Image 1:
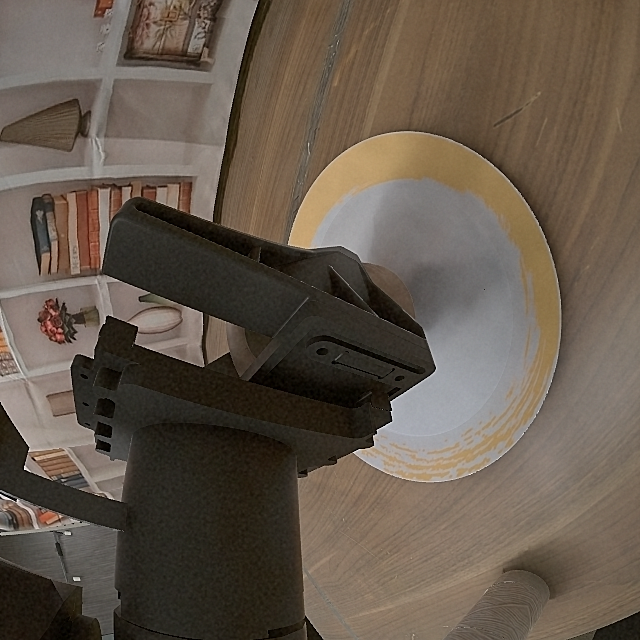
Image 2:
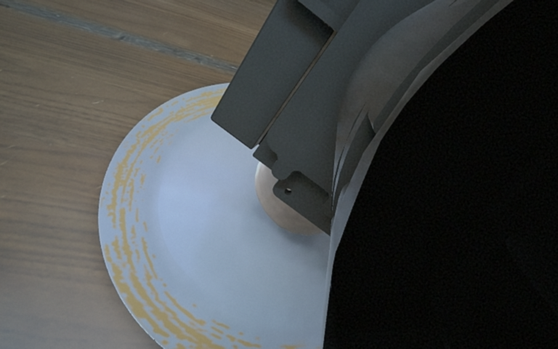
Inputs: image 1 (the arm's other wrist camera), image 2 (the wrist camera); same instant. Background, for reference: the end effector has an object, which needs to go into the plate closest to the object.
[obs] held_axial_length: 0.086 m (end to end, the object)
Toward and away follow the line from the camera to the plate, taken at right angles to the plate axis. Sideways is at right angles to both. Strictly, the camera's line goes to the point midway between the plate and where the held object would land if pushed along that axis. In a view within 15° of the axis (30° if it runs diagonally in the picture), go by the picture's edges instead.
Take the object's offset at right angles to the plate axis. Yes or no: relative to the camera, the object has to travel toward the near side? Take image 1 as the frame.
No

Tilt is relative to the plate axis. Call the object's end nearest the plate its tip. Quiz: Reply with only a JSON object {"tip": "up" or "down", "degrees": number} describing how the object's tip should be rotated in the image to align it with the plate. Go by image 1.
{"tip": "up", "degrees": 2}

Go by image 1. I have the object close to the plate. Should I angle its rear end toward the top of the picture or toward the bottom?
Bottom

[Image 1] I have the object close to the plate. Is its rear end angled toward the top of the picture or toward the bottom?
Top

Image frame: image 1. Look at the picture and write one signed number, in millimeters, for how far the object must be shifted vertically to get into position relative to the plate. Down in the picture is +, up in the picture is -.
-2 mm

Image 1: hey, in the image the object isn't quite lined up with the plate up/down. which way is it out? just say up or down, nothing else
down

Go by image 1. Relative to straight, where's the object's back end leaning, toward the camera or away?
It's leaning toward the camera.

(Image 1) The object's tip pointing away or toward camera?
away

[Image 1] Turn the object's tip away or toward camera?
toward
